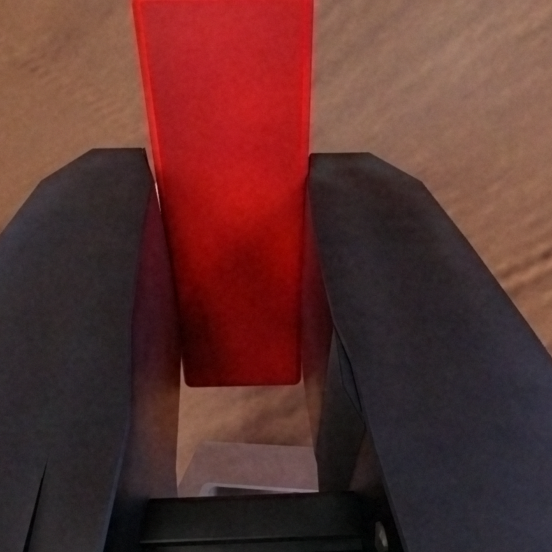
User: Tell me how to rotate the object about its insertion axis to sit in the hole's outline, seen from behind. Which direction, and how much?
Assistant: Clockwise, 11 degrees

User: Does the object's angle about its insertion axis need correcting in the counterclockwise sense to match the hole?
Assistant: No.

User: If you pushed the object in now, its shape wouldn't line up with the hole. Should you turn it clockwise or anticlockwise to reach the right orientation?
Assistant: Turn it clockwise.

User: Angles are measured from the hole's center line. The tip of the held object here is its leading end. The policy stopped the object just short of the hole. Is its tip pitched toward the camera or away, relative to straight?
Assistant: Its tip is pitched away from the camera.
